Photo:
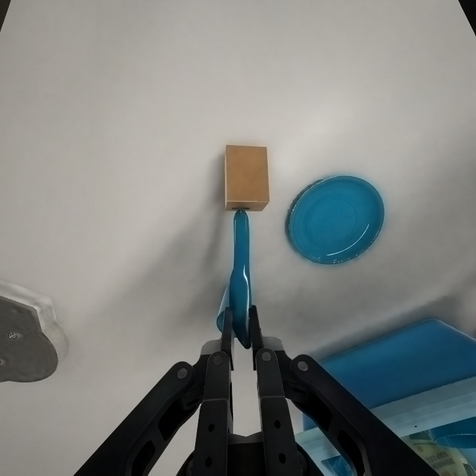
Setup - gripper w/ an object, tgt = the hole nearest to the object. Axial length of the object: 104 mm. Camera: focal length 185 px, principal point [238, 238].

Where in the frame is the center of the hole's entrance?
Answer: [240, 208]
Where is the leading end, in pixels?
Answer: [240, 209]
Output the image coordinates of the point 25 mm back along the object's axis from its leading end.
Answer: [241, 241]
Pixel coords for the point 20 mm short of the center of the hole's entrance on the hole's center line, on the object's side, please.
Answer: [241, 233]
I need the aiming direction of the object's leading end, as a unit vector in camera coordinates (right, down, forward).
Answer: [-0.01, -1.00, 0.10]
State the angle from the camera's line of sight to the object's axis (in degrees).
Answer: 76
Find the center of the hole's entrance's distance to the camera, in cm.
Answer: 14.7 cm
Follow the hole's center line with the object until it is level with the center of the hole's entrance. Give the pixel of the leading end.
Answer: [240, 208]
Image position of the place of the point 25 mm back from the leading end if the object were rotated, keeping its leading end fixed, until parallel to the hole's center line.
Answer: [241, 241]
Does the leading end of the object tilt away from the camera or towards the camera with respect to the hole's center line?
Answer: towards
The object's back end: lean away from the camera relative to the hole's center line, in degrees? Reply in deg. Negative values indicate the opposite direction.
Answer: 4
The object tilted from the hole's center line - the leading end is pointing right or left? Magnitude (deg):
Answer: 1° right
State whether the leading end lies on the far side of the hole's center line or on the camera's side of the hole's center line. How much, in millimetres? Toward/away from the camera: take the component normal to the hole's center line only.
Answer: Hard to tell from this view: somewhere between 5 mm to the camera's side and 6 mm to the far side. I'd look again from closer, or from another side.
